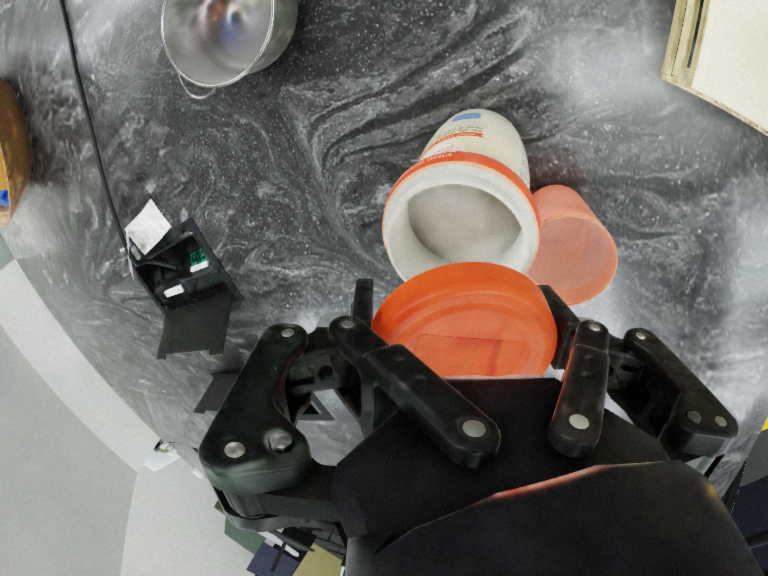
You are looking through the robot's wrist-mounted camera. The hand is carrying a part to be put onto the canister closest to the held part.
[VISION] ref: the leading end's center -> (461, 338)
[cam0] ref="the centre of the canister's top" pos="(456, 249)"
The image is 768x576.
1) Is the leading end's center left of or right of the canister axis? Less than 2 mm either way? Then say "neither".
right
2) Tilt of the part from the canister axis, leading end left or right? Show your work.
Leading end at (461, 338)
10 mm back along its center line: (465, 356)
If it were straight, that would be at (458, 356)
The difference has a component of 7.0 px right
At about 2.58 px/mm, that's 7.0 / 2.58 = 2.7 mm
Its back end leans asin(2.7 / 10) = 16° that way, so its leading end points left
Answer: left
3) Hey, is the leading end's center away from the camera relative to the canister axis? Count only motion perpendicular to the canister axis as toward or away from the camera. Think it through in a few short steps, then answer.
Leading end at (461, 338), canister at (456, 249)
Gap along the axis ≈ 31.8 mm
Pushed straight on, it lands at (470, 292)
Its miss has a component of 38.8 px away from the camera
Scale that way ≈ 1.84 px/mm
Offset = 38.8 / 1.84 = 21.1 mm
Answer: yes
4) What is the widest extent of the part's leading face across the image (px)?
181 px
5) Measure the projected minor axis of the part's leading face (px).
130 px
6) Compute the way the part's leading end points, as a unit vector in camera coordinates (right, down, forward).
[0.01, -0.60, 0.80]
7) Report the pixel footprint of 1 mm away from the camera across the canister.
2.0
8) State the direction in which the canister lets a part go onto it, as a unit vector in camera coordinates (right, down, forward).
[0.28, -0.58, 0.77]
